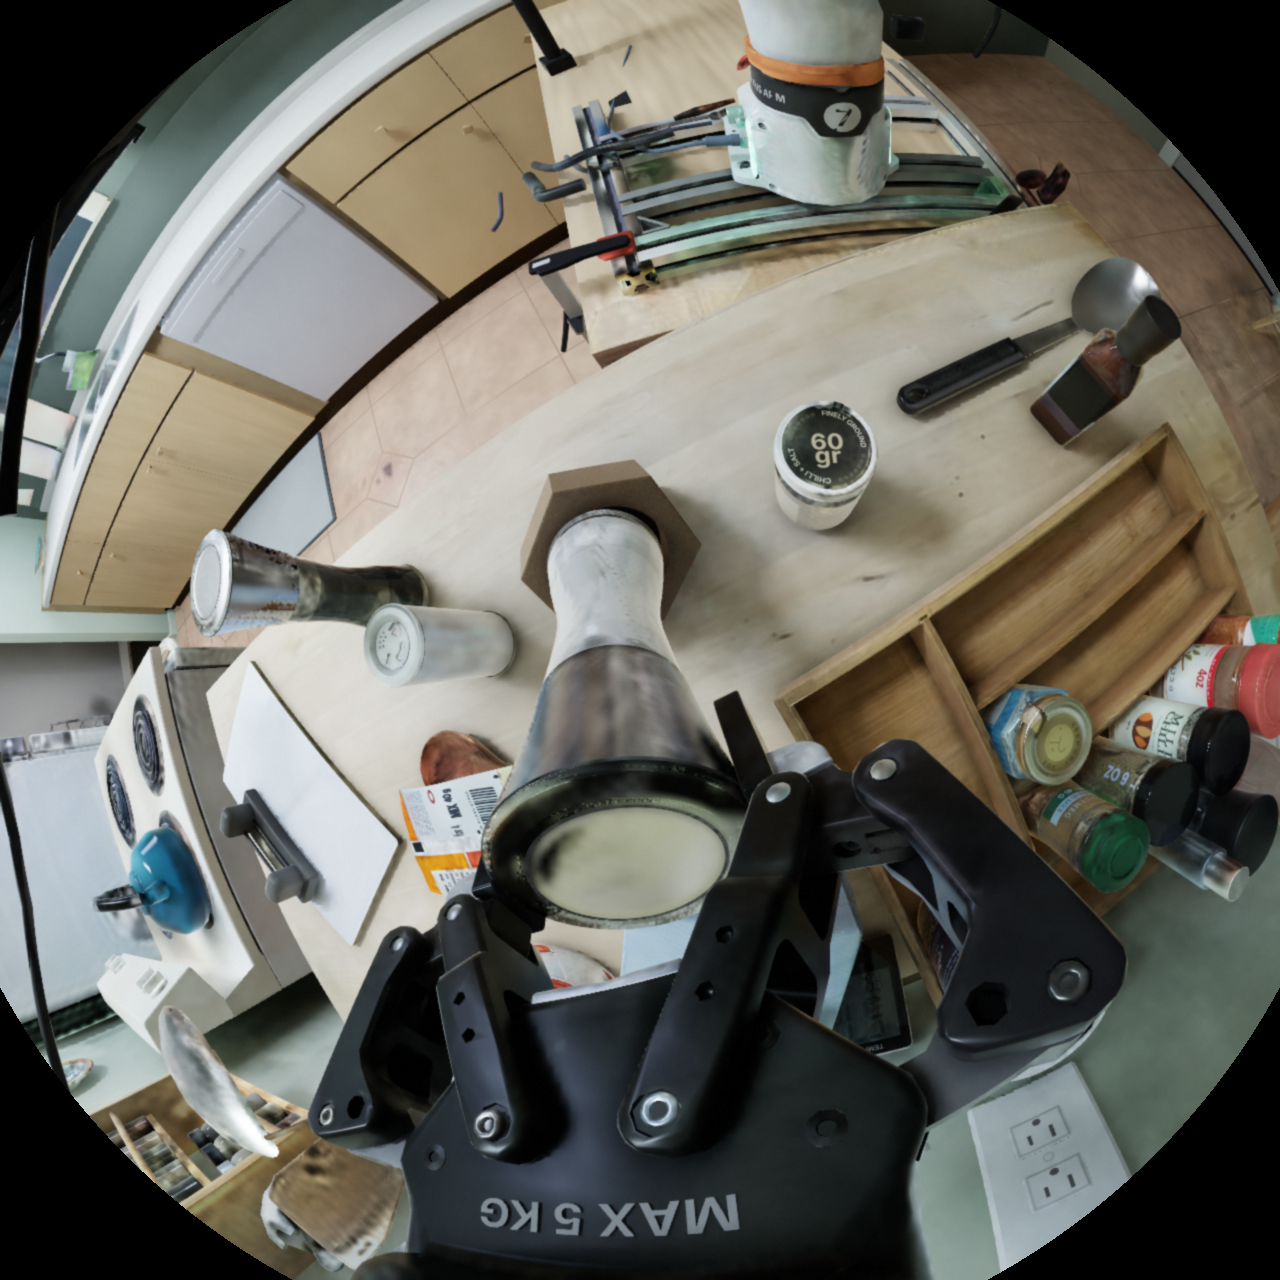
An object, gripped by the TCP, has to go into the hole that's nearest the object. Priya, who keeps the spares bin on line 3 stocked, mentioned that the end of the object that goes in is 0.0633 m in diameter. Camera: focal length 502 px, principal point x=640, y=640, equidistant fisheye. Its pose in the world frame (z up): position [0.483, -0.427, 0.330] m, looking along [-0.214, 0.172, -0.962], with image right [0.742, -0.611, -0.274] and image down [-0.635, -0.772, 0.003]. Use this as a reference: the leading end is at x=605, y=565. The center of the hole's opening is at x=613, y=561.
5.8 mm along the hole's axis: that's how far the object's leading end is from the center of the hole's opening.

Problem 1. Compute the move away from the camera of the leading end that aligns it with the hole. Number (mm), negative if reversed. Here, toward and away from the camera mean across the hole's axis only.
+2
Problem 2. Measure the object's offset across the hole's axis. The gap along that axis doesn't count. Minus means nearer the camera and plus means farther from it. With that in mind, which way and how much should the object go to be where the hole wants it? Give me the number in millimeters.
+2 mm
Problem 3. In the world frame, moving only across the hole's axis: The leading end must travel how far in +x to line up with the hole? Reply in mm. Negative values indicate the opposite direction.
+4
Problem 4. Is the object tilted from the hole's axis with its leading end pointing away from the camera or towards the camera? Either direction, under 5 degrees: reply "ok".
Away
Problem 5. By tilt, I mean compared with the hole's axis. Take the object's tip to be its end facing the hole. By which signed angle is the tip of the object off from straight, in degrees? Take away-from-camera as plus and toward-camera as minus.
+6°
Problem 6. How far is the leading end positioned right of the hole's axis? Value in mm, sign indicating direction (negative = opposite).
-5
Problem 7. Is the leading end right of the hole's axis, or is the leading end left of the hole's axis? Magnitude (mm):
Left, 5 mm
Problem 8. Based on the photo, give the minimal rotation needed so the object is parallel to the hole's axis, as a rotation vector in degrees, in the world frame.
[8, 2, 2]
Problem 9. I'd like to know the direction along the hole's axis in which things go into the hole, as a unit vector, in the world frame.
[0.00, 0.68, -0.73]
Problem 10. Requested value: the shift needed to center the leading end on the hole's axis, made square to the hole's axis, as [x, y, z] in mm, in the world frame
[3.6, -2.8, -2.6]
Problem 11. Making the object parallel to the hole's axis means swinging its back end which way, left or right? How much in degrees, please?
Right, 6 degrees
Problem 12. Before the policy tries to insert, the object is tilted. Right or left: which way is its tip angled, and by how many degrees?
Right, 6 degrees
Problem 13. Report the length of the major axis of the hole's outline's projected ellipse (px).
115 px
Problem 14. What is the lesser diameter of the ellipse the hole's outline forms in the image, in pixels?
103 px
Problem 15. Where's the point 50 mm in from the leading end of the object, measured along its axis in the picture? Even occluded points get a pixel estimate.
x=607, y=604
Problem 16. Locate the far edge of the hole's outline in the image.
x=631, y=607
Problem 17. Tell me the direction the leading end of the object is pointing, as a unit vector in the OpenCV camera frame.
[-0.08, -0.48, 0.87]
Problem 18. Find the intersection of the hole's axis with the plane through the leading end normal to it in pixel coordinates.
x=614, y=565
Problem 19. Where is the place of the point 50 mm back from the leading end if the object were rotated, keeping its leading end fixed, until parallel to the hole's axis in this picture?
x=622, y=609
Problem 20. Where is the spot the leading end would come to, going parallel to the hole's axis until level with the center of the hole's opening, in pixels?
x=603, y=561
